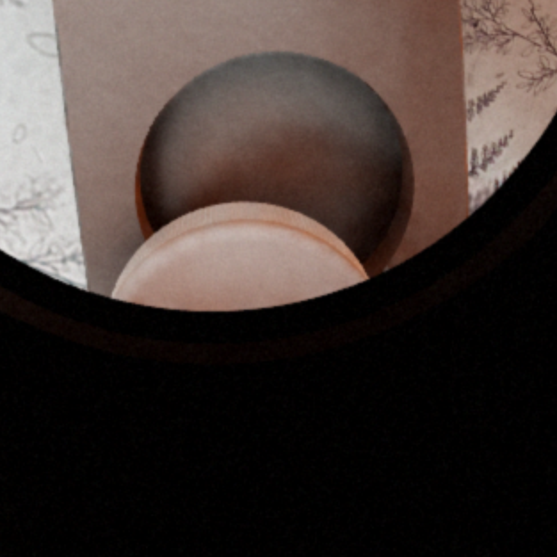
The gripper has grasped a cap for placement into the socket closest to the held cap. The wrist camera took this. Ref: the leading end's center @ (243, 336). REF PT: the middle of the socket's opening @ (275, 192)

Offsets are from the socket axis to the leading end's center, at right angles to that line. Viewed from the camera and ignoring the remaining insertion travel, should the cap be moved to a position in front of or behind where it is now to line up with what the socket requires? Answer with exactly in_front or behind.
in_front

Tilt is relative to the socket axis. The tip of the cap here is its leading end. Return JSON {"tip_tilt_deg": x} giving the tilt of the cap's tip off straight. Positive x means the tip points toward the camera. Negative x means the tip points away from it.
{"tip_tilt_deg": -8}

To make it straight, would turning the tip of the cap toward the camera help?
Yes

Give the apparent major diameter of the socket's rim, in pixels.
280 px

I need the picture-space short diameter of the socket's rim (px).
268 px

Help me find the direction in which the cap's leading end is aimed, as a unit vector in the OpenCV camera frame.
[0.02, -0.01, 1.00]

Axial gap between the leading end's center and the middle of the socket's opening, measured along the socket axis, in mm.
10.1 mm

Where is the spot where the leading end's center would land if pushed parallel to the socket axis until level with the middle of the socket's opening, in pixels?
(241, 310)

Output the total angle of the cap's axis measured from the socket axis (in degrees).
8 degrees
